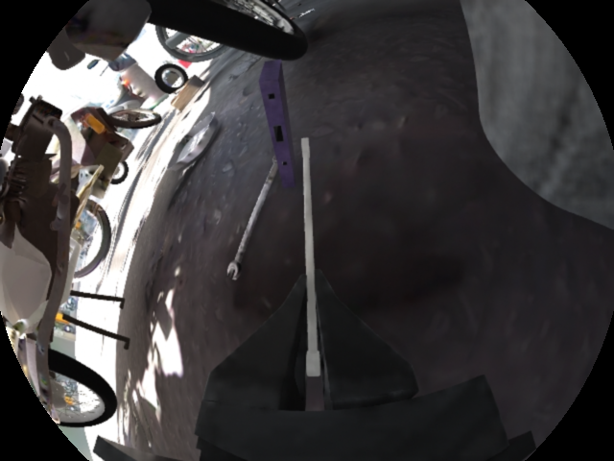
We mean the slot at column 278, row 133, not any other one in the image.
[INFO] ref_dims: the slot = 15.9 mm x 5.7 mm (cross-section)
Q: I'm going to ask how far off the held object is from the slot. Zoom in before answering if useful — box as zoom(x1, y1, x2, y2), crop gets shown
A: zoom(260, 90, 360, 190)
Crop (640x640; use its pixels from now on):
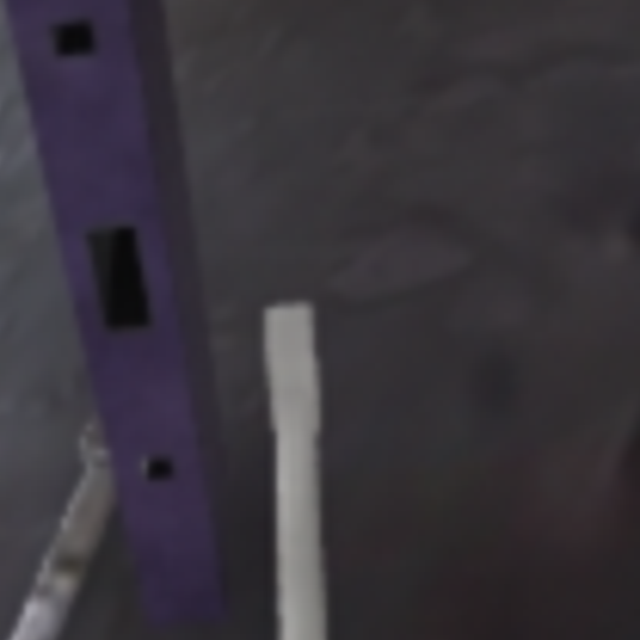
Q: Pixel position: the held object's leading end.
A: [291, 330]
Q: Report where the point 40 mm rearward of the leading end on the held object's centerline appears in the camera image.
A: [301, 578]
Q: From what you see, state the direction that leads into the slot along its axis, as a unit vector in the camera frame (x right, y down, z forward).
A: [-0.04, -0.90, 0.43]
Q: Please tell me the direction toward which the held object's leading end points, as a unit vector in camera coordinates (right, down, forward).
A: [-0.03, -0.89, 0.46]
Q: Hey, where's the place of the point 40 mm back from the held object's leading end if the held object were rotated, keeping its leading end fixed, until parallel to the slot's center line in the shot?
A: [307, 587]
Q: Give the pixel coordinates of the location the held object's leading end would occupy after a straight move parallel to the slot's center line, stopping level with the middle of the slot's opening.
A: [290, 299]
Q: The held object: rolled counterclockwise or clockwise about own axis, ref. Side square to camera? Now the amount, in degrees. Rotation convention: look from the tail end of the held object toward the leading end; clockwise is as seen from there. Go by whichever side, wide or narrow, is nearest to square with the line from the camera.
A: Counterclockwise, 3°
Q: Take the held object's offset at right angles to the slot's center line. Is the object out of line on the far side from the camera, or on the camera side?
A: On the far side from the camera, 3.3 mm.
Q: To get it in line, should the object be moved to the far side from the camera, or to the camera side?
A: To the camera side, 3.3 mm.
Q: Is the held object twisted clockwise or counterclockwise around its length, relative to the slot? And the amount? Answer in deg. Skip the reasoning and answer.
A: Counterclockwise, 2°
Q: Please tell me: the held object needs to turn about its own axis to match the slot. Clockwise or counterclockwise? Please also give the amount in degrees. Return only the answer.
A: Clockwise, 2°
